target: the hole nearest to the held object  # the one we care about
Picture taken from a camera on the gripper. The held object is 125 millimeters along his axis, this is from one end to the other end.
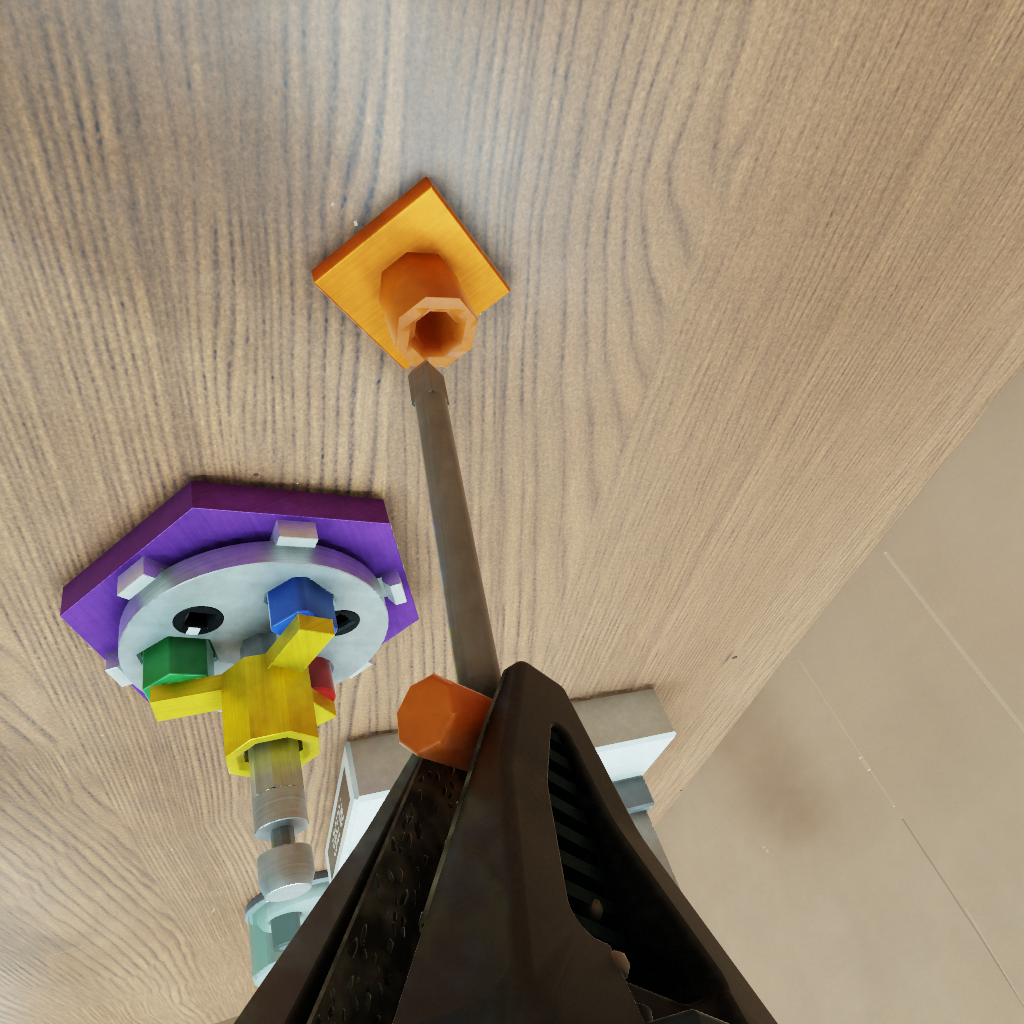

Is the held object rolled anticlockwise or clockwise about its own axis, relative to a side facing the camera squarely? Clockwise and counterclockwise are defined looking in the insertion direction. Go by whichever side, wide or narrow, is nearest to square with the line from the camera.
Anticlockwise
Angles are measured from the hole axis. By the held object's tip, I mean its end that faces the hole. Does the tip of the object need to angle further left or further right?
Further left
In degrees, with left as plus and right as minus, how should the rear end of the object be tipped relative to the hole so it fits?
-7°
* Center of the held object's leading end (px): (424, 370)
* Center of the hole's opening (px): (436, 333)
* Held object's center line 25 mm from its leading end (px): (434, 425)
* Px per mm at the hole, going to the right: 3.1
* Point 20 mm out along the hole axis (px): (452, 370)
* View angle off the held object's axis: 38 deg
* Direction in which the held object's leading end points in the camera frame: [-0.19, -0.75, 0.63]
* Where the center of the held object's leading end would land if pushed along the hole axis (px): (413, 341)
